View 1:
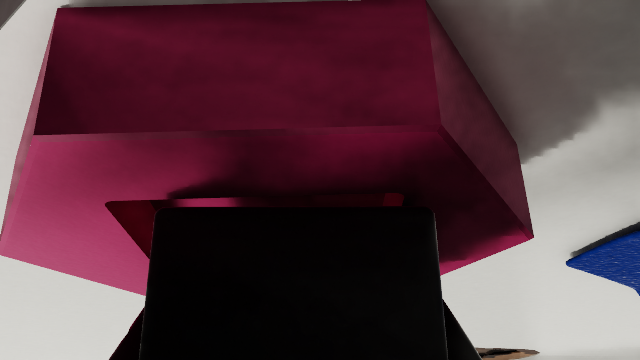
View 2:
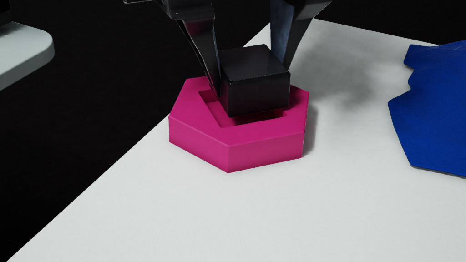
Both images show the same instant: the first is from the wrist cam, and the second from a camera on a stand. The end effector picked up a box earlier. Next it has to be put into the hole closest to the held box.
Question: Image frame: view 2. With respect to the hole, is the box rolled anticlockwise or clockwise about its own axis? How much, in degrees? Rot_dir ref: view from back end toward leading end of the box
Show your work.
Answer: Across its leading end, its midline runs from [218, 101] to [276, 91]
Matched to the hole, that would run from [218, 102] to [276, 91]
So it's rolled about 1° clockwise
So: Clockwise, 1°

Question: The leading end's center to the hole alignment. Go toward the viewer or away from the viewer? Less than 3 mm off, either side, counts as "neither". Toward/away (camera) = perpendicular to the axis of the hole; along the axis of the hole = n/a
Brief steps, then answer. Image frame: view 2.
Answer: View 2: leading end at [247, 96], hole at [241, 103]
View 1: leading end at [297, 248], hole at [266, 247]
Let g be the gap along the axis, d the offset away from view 2's camera, and s the offset to the right in view 2
s ≈ 4.4 mm
In view 2 it looks 5.3 mm out along the axis: 0.85 g + 0.52 d = 5.3
In view 1 it looks 0.1 mm out along the axis: 0.95 g - 0.31 d + 0.1 s = 0.1
Solving: g = 1.9 mm, d = 7.0 mm
So: Toward

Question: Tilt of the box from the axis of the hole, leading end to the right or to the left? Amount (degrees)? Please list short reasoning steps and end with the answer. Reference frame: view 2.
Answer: Leading end at [247, 96]
30 mm back along its center line: [248, 62]
If it were straight, that would be at [249, 62]
The difference has a component of 0.5 px to the left
At about 1.34 px/mm, that's 0.5 / 1.34 = 0.4 mm
Its back end leans asin(0.4 / 30) = 1° that way, so its leading end points to the right
So: Right, 1°

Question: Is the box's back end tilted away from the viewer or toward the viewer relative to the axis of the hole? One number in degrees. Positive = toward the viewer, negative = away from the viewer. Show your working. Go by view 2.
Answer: If it were straight, the box would be seen about 59° from end-on
It's seen about 58° from end-on
Its back end leans 59 - 58 = 1° toward the viewer, so its leading end points away from the viewer
So: 1
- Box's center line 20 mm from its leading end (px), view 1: [297, 347]
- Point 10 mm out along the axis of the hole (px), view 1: [266, 293]
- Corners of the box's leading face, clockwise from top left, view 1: [153, 203], [435, 202], [397, 279], [200, 280]
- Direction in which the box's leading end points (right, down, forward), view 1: [-0.01, -0.91, 0.41]
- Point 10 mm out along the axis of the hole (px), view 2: [242, 92]
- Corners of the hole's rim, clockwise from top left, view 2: [197, 91], [259, 81], [288, 116], [220, 128]
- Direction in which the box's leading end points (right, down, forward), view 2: [-0.01, 0.82, 0.58]
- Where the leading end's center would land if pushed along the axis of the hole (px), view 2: [247, 98]
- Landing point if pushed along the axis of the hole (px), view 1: [297, 239]
